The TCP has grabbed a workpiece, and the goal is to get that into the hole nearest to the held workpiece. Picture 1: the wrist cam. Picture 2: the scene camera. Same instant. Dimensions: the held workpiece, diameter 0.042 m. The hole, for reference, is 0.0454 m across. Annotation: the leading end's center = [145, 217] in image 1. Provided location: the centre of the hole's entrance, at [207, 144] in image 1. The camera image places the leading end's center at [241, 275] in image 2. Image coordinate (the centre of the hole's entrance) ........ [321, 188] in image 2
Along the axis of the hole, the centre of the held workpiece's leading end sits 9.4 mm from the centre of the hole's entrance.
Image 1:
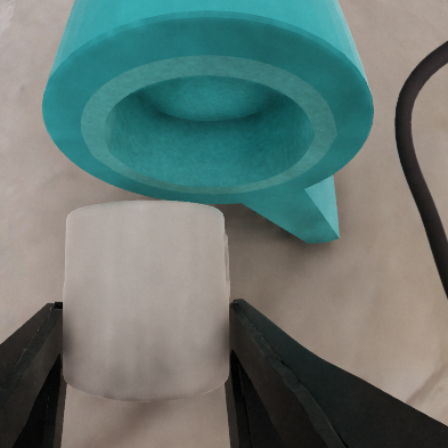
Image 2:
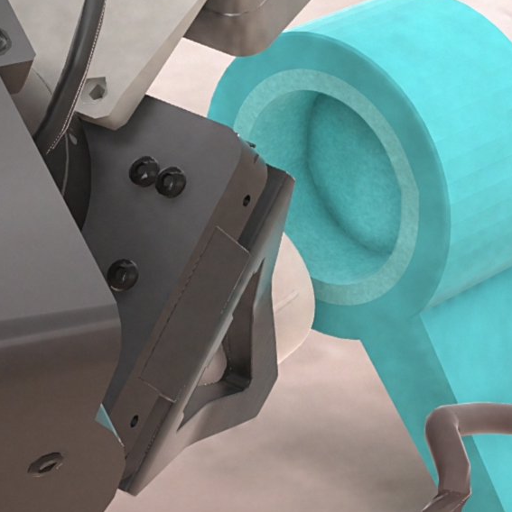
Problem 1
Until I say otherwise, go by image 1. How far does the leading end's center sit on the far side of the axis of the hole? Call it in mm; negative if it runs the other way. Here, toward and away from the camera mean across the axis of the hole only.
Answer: 24
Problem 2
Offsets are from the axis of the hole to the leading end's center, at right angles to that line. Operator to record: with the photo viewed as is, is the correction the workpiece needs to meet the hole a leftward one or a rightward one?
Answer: Rightward
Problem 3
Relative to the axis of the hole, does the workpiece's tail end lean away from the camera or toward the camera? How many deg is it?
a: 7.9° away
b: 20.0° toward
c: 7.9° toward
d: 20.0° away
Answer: a
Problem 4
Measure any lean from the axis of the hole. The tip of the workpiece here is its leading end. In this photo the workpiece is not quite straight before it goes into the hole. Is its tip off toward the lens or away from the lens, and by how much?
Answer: Toward the lens, 7.9°
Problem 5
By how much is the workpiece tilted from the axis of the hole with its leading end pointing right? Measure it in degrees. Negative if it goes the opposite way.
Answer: -6.1
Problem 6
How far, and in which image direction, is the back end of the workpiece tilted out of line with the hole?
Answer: 6.1° to the right
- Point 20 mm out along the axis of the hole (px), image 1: [204, 234]
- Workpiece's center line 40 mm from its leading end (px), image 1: [146, 368]
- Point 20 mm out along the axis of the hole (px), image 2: [262, 214]
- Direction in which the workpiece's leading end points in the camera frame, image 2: [0.53, -0.41, 0.74]
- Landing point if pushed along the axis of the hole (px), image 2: [269, 262]
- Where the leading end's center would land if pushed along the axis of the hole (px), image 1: [148, 185]
